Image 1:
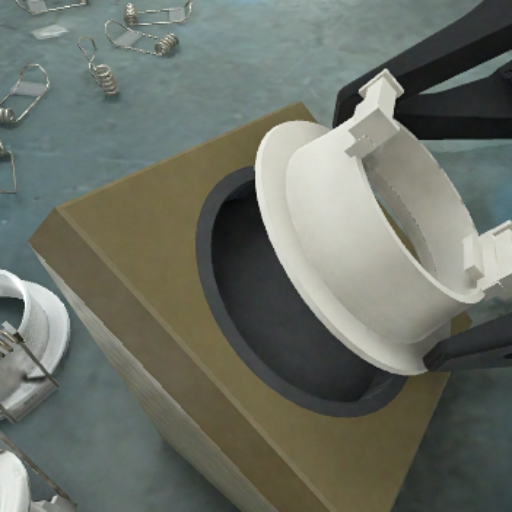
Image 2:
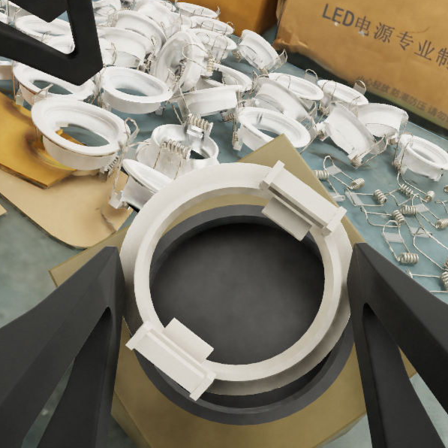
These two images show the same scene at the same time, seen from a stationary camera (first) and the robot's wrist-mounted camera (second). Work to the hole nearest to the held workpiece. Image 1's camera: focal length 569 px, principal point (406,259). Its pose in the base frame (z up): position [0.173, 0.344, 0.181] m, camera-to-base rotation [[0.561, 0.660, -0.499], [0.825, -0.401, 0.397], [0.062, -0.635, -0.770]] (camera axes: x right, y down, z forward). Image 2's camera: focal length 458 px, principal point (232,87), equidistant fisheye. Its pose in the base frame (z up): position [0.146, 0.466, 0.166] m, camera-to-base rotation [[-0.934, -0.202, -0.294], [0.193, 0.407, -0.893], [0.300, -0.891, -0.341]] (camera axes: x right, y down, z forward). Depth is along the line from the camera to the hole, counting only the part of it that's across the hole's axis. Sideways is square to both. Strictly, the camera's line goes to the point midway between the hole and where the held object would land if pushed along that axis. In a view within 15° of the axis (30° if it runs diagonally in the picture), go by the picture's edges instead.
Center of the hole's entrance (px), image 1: (322,282)
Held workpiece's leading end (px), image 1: (362,244)
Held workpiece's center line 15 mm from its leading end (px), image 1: (415,211)
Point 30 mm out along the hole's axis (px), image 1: (407,225)
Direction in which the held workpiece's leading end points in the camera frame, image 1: [-0.78, 0.46, 0.42]
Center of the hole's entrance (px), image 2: (243,314)
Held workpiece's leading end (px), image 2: (236,279)
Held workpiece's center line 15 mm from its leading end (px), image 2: (237,280)
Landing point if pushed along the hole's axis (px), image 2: (237,286)
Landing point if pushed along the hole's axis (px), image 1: (298,287)
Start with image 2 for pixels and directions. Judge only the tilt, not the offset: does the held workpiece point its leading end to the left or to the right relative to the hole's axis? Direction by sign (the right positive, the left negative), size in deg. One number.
-1.2
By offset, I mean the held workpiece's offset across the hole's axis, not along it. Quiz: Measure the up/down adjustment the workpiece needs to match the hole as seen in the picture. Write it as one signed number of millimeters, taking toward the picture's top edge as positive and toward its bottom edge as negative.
-8.5 mm
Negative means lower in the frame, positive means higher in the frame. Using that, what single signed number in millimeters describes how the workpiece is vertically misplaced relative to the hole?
+8.5 mm
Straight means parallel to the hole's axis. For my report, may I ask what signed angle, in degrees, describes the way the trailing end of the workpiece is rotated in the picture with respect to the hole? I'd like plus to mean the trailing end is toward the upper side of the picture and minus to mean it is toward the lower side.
-6.8°
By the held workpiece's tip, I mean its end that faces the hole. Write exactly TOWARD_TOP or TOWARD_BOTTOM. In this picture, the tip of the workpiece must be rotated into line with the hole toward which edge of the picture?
TOWARD_BOTTOM
